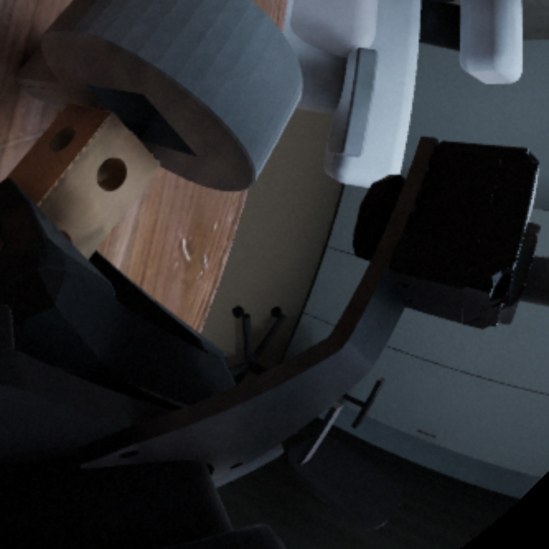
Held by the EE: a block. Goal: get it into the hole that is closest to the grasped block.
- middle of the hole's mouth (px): (140, 120)
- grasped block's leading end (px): (114, 131)
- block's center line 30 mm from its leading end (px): (63, 196)
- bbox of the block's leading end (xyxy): [69, 101, 162, 163]
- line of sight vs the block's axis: 76°
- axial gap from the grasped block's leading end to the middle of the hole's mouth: 3.0 mm
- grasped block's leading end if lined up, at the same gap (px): (134, 127)
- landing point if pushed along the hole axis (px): (119, 125)

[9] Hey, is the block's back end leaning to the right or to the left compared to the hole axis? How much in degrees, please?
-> 0°

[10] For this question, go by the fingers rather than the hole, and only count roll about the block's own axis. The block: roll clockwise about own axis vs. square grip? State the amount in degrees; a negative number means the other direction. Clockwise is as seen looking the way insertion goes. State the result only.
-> 1

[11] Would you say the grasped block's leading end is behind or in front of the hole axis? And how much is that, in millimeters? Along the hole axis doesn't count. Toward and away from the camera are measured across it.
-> behind, 21.6 mm

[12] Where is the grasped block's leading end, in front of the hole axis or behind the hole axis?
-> behind

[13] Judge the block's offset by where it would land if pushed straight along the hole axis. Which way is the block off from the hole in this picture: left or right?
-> left

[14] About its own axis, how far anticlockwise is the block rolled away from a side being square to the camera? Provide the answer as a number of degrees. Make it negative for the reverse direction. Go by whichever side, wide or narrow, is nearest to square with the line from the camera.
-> -33

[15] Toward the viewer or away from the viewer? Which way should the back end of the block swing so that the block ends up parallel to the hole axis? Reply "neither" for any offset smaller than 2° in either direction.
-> neither
